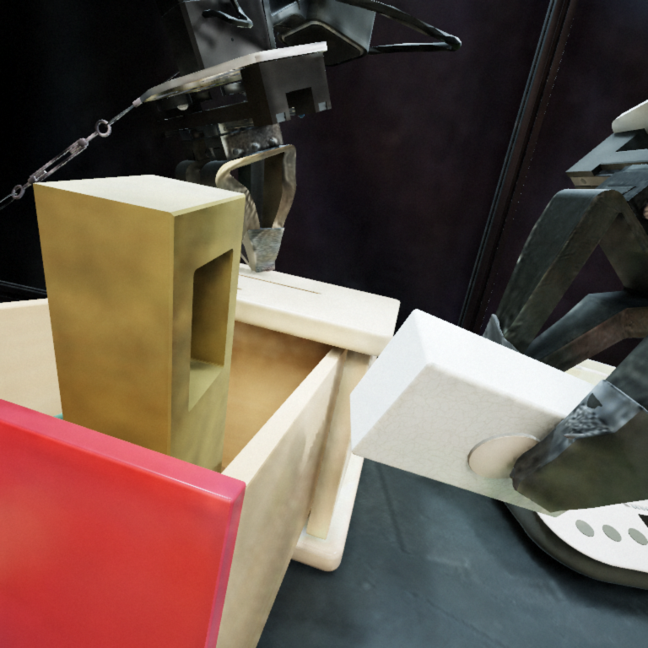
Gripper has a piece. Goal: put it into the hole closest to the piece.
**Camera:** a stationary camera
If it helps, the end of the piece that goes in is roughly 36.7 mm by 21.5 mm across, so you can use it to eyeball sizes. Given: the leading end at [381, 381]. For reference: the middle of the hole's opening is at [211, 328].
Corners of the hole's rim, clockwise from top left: [193, 270], [233, 247], [223, 368], [188, 413]
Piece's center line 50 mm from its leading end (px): [532, 437]
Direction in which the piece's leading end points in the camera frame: [-0.91, -0.36, -0.23]
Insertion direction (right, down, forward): [-0.97, -0.22, 0.07]
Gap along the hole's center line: 47.5 mm
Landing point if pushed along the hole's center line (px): [206, 340]

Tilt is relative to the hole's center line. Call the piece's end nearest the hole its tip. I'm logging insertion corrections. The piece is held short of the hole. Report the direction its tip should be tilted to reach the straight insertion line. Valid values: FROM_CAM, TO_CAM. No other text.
FROM_CAM

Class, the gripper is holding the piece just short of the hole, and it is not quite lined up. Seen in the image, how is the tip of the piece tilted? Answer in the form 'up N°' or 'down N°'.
up 7°

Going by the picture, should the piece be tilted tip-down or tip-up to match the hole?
tip-down

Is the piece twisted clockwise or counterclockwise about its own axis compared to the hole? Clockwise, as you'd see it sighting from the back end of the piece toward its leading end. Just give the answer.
Counterclockwise

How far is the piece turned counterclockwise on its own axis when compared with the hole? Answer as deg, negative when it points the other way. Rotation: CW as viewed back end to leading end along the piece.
11

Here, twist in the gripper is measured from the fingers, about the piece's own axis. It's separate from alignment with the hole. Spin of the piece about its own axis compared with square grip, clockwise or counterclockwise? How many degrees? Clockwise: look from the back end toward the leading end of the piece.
Counterclockwise, 18°

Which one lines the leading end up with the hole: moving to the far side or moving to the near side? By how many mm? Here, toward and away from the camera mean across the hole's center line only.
Far side, 1.1 mm

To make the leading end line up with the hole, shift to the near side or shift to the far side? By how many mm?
Far side, 1.1 mm
